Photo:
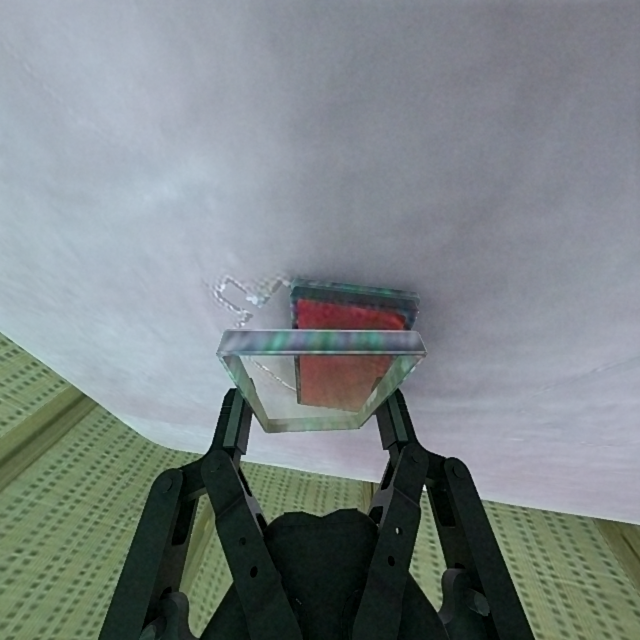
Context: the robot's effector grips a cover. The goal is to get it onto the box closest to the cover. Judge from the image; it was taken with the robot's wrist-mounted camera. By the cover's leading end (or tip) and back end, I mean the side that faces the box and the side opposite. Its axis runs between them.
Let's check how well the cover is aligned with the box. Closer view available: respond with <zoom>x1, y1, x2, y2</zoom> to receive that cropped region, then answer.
<zoom>180, 160, 540, 520</zoom>
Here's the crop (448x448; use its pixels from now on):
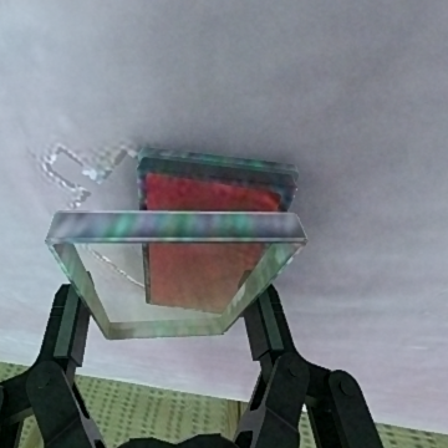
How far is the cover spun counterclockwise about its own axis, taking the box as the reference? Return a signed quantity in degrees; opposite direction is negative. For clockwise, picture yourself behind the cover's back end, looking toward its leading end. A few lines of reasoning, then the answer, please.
Across its leading end, its midline runs from (90, 288) to (247, 286)
Matched to the box, that would run from (90, 289) to (247, 284)
So it's rolled about 3° clockwise
So: -3
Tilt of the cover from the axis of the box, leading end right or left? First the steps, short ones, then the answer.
Leading end at (170, 287)
10 mm back along its center line: (170, 307)
If it were straight, that would be at (166, 305)
The difference has a component of 4.7 px right
At about 2.07 px/mm, that's 4.7 / 2.07 = 2.3 mm
Its back end leans asin(2.3 / 10) = 13° that way, so its leading end points left
So: left
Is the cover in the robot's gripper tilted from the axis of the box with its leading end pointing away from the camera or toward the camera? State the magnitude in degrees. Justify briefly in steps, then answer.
Leading end at (170, 287)
10 mm back along its center line: (170, 307)
If it were straight, that would be at (166, 305)
The difference has a component of 2.2 px away from the camera
At about 1.09 px/mm, that's 2.2 / 1.09 = 2.0 mm
Its back end leans asin(2.0 / 10) = 12° that way, so its leading end points toward the camera
So: toward, 12°
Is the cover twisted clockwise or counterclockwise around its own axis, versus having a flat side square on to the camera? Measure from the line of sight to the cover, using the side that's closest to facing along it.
clockwise
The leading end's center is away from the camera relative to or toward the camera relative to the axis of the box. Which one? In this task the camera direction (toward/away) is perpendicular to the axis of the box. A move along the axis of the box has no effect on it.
toward
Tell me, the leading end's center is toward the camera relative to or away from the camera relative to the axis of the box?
toward
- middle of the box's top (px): (201, 260)
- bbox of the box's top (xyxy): [134, 165, 299, 322]
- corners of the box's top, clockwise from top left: (134, 165), (299, 185), (244, 322), (145, 303)
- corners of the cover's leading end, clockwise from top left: (51, 209), (300, 211), (222, 320), (107, 323)
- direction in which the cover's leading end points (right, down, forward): [-0.04, -0.77, 0.64]
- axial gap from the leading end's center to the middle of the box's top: 28.0 mm
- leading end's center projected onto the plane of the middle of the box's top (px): (179, 246)
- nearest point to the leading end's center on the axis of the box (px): (196, 302)
